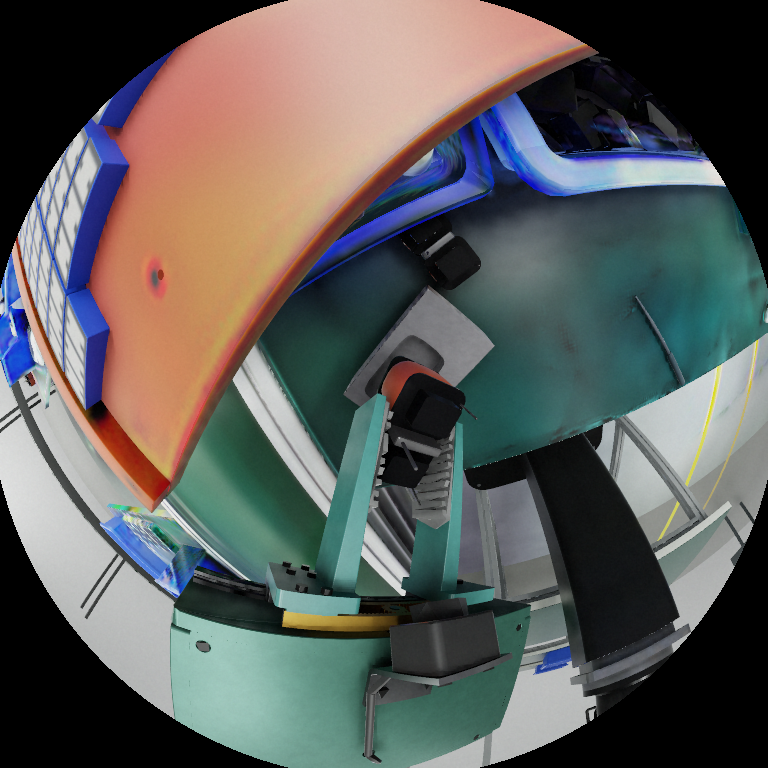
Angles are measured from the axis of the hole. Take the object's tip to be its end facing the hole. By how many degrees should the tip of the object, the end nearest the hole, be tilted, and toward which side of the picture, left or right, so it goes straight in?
19° to the right
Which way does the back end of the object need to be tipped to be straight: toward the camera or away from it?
The back end needs to be tipped away from the camera.
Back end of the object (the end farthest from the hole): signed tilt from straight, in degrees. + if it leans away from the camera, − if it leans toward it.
-8°
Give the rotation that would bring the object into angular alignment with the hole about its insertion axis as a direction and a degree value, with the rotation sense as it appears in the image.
clockwise 10 deg
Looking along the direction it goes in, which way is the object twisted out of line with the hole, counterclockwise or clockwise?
It's twisted 10° counterclockwise out of line.
